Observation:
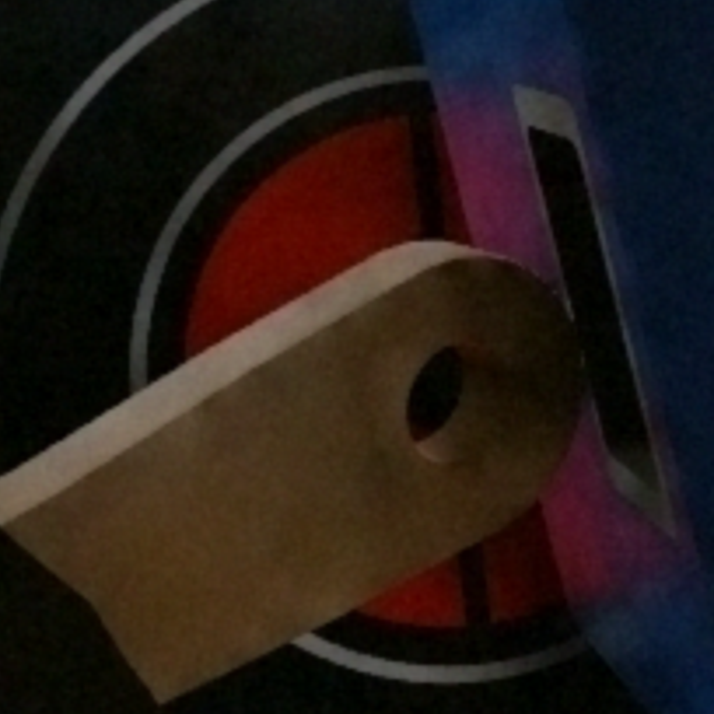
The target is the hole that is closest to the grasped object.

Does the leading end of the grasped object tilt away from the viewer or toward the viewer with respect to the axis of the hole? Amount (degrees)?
away, 16°
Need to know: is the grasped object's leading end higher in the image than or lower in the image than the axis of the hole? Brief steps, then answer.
Leading end at (553, 329), hole at (592, 307)
Gap along the axis ≈ 2.7 mm
Pushed straight in, it lands at (587, 318)
Its miss has a component of 9.1 px toward the bottom of the picture
Scale that way ≈ 13.83 px/mm
Offset = 9.1 / 13.83 = 0.7 mm
=> lower
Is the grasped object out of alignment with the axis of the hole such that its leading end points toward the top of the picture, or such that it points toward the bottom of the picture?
up
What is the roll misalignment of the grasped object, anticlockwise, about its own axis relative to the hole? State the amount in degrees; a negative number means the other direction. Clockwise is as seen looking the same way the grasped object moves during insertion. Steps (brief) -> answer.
Across its leading end, its midline runs from (534, 262) to (571, 394)
Matched to the hole, that would run from (530, 261) to (576, 395)
So it's rolled about 6° clockwise
=> -6
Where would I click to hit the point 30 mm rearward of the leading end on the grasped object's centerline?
(198, 524)
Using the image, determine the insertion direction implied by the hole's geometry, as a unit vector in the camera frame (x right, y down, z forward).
[0.93, -0.29, 0.21]
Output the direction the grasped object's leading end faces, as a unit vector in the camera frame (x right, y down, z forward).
[0.78, -0.40, 0.48]
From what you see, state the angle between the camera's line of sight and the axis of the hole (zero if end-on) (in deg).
76°
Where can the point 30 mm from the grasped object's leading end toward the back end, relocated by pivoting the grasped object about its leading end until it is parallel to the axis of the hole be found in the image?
(152, 459)
